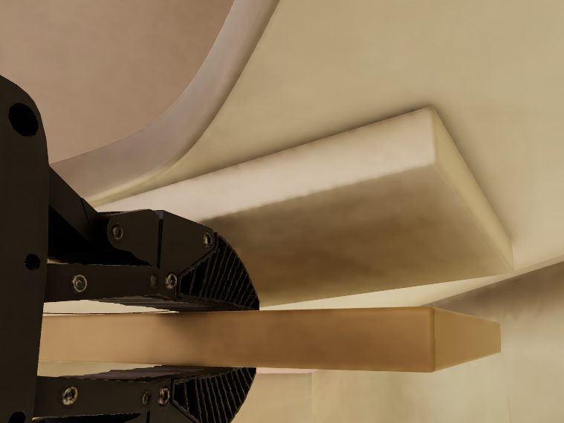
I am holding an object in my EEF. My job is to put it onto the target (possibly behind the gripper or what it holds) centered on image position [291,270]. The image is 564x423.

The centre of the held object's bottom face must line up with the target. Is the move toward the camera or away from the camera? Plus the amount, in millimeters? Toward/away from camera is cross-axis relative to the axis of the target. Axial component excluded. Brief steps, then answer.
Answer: Leading end at (275, 320), target at (291, 270)
Gap along the axis ≈ 29.0 mm
Pushed straight on, it lands at (276, 265)
Its miss has a component of 4.5 px toward the camera
Scale that way ≈ 0.51 px/mm
Offset = 4.5 / 0.51 = 8.8 mm
Answer: 8.8 mm away
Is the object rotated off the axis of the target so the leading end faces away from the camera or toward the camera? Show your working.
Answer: If it were straight, the object would be seen about 81° from end-on
It's seen about 88° from end-on
Its tail end leans 88 - 81 = 7° away from the camera, so its leading end points toward the camera
Answer: toward
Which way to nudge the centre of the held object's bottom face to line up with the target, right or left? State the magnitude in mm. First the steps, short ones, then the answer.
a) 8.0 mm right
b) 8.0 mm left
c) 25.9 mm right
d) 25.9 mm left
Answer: Leading end at (275, 320), target at (291, 270)
Gap along the axis ≈ 29.0 mm
Pushed straight on, it lands at (276, 265)
Its miss has a component of 15.2 px left
Scale that way ≈ 1.91 px/mm
Offset = 15.2 / 1.91 = 8.0 mm
Answer: a
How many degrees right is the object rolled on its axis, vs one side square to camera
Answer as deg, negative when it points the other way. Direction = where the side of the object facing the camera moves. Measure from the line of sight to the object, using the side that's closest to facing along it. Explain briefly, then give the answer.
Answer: Across its leading end, its midline runs from (128, 322) to (479, 316)
Square to the camera, that would run from (45, 318) to (463, 321)
So it's rolled about 34° left
Answer: -34
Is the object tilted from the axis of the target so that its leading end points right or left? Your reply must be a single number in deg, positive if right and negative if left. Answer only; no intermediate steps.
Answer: +1
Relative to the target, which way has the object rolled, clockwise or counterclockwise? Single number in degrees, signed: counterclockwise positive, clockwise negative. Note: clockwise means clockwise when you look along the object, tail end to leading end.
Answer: -3
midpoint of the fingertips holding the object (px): (229, 336)
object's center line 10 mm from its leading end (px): (275, 339)
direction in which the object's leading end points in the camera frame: [0.00, -0.99, 0.12]
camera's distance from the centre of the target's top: 25.1 cm
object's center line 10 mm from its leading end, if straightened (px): (275, 339)
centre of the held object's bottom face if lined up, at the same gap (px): (291, 322)
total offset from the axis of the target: 11.9 mm
